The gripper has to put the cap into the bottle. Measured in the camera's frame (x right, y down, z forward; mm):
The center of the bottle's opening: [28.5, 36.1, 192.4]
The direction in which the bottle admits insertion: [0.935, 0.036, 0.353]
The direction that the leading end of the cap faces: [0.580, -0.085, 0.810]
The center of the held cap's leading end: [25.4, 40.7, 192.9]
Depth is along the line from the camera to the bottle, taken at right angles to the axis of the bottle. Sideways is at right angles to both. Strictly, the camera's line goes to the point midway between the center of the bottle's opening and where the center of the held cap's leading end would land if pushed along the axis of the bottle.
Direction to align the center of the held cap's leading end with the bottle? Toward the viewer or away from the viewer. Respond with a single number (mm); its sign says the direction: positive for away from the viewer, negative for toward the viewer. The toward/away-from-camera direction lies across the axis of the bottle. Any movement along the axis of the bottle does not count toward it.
-2
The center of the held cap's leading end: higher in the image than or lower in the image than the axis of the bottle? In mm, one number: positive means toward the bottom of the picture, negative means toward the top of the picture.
4
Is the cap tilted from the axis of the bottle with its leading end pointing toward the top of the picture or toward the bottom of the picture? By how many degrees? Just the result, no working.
13 degrees up
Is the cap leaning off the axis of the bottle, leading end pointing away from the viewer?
Yes
